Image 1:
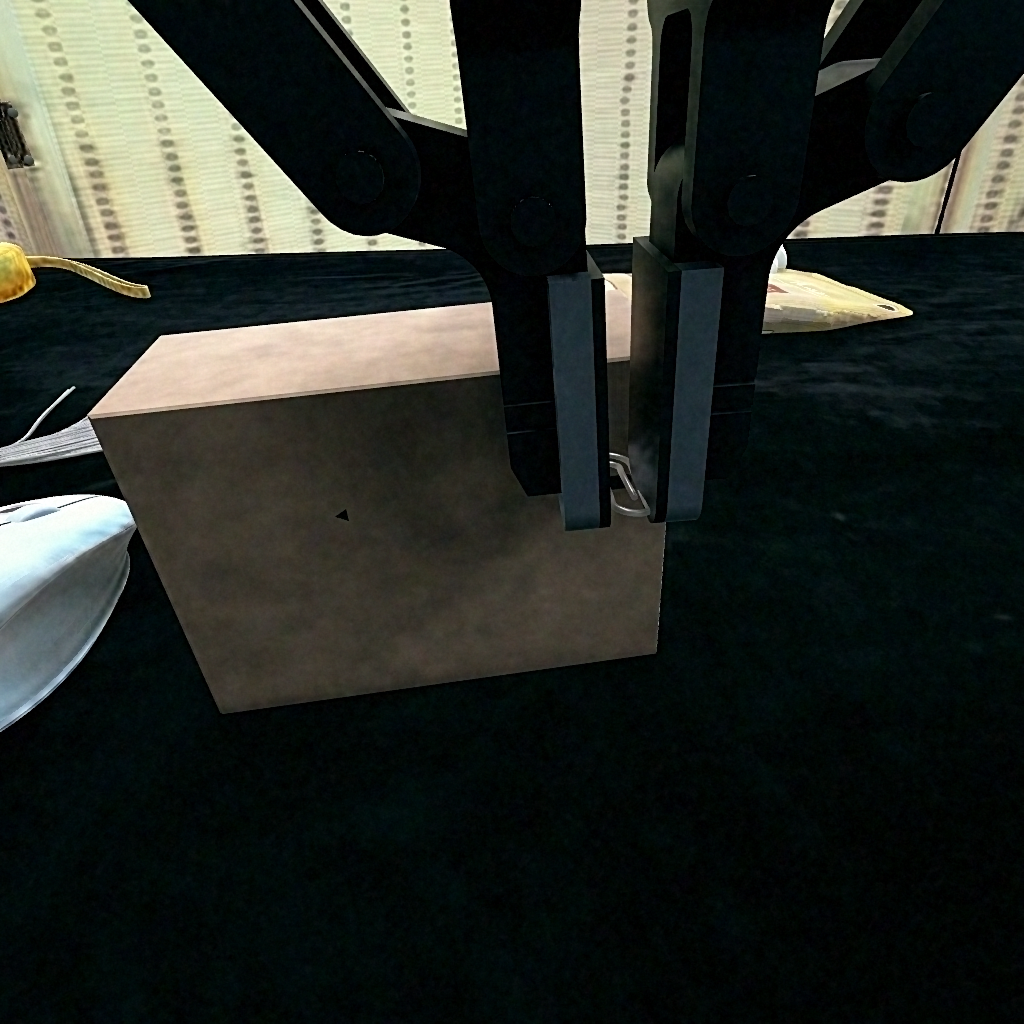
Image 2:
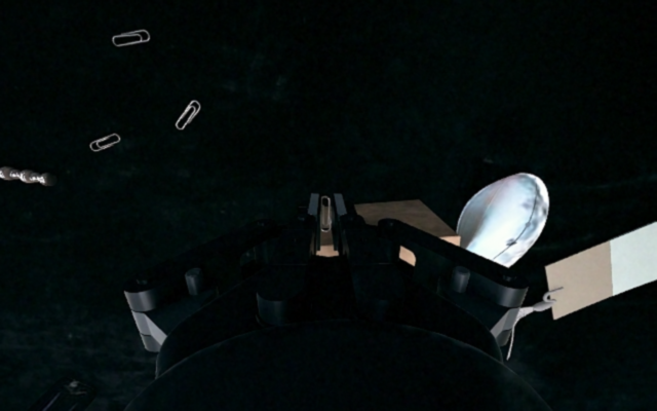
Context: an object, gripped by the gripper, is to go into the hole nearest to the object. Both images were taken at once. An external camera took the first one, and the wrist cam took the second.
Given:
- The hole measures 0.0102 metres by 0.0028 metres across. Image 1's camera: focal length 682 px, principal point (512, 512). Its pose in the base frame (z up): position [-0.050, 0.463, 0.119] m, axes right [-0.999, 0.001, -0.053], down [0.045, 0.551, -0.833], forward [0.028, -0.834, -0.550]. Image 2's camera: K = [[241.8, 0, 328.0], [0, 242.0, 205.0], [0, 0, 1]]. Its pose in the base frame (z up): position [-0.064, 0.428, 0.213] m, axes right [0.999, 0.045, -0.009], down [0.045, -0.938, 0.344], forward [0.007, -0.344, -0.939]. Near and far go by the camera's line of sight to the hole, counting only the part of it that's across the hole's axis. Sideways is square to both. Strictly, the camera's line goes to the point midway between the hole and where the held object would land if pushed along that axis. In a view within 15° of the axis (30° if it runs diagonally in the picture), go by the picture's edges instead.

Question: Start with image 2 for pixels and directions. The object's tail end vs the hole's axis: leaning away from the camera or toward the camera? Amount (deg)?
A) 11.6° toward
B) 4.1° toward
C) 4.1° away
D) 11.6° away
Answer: A

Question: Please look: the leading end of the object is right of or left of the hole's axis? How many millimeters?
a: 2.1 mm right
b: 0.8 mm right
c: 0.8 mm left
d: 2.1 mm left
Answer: c

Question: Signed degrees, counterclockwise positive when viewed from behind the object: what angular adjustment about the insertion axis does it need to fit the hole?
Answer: +9.7

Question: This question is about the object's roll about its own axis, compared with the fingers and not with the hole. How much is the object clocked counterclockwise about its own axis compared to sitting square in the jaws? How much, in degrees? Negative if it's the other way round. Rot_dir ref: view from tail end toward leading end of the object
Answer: -10.5

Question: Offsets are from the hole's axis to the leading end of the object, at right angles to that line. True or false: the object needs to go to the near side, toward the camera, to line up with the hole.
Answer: False

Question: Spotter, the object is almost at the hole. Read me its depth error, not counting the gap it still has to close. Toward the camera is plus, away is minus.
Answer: +7.3 mm

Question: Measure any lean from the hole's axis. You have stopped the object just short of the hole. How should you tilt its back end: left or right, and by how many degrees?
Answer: Left, 6.3°
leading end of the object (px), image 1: (606, 454)
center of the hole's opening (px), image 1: (602, 484)
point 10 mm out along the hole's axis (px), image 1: (614, 512)
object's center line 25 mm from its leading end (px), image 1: (626, 503)
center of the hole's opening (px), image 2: (325, 229)
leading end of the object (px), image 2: (324, 231)
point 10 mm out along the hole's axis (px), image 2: (324, 216)
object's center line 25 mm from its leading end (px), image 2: (326, 201)
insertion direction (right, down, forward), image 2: [0.08, 0.94, 0.34]
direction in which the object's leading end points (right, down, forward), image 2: [-0.04, 0.85, 0.52]
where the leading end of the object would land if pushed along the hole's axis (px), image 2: (325, 233)
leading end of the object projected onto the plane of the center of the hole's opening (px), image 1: (604, 450)
